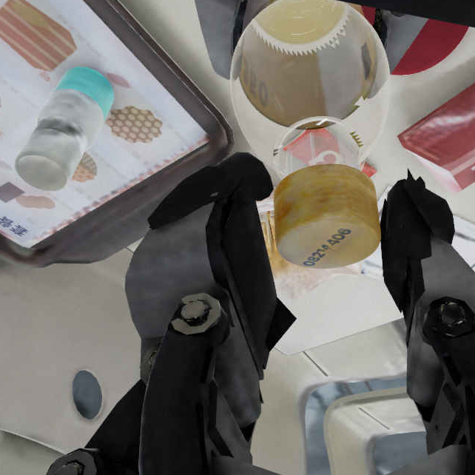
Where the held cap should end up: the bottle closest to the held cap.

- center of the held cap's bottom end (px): [324, 195]
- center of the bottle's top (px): [324, 189]
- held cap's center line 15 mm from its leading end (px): [328, 240]
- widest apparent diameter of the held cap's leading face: 102 px
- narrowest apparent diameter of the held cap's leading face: 59 px
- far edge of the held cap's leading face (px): [327, 221]
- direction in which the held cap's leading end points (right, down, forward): [-0.06, -0.87, 0.48]
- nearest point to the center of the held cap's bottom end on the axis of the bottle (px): [325, 203]
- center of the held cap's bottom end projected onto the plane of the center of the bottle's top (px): [322, 182]
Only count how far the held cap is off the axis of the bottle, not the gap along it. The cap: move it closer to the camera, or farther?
Farther
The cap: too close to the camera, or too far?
Too close
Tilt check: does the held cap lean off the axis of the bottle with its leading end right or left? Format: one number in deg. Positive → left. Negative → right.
-1
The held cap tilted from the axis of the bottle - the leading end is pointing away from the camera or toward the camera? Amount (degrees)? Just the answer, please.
toward, 13°
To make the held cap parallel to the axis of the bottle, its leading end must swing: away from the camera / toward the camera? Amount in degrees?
away, 13°
